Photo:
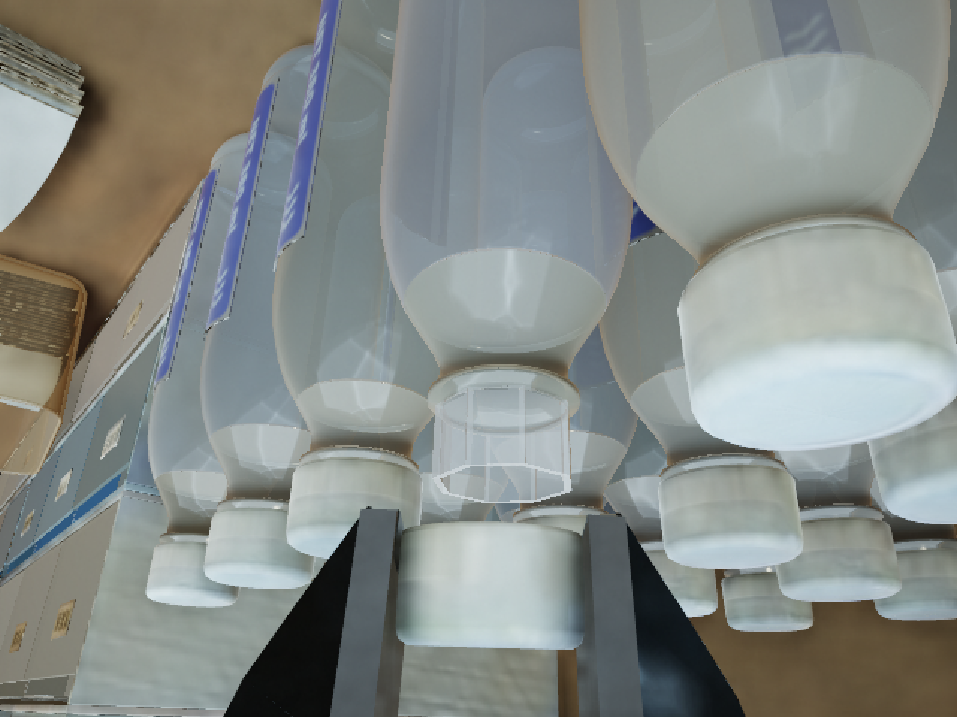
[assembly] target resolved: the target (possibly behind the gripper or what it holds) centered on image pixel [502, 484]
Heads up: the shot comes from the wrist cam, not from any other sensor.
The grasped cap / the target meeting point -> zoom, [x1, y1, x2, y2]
[350, 397, 670, 717]
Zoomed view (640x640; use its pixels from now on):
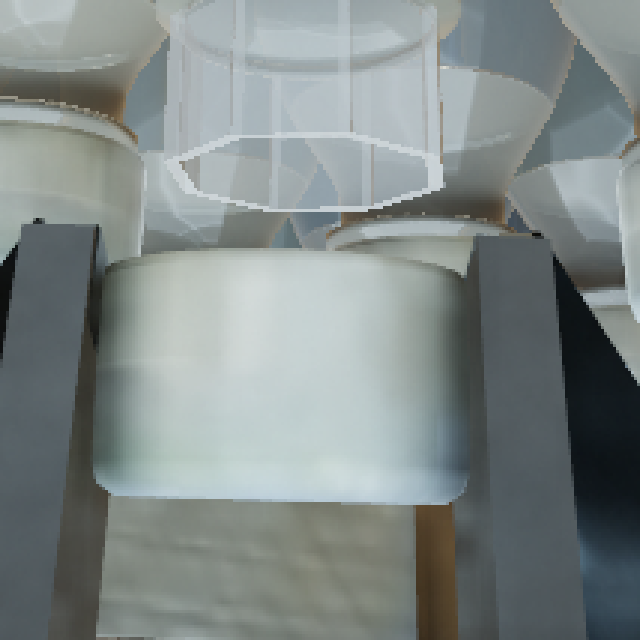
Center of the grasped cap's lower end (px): (283, 278)
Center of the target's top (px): (306, 175)
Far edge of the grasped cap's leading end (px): (284, 302)
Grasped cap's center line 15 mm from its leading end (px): (279, 459)
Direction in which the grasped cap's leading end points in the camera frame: [0.03, -0.93, 0.37]
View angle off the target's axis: 73°

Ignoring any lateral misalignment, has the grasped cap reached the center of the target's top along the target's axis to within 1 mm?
No
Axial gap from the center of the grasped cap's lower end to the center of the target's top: 10.2 mm
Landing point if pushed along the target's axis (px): (285, 166)
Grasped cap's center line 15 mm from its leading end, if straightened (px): (280, 458)

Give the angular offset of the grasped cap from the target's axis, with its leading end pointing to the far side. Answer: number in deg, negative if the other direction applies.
-5

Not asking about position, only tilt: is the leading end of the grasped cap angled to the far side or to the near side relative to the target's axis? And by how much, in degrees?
Near side, 5°

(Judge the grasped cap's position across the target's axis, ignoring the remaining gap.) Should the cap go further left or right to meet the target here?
right

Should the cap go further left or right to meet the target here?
right

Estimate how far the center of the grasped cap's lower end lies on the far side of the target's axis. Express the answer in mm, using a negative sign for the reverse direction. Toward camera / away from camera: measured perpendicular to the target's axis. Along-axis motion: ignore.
-2.7
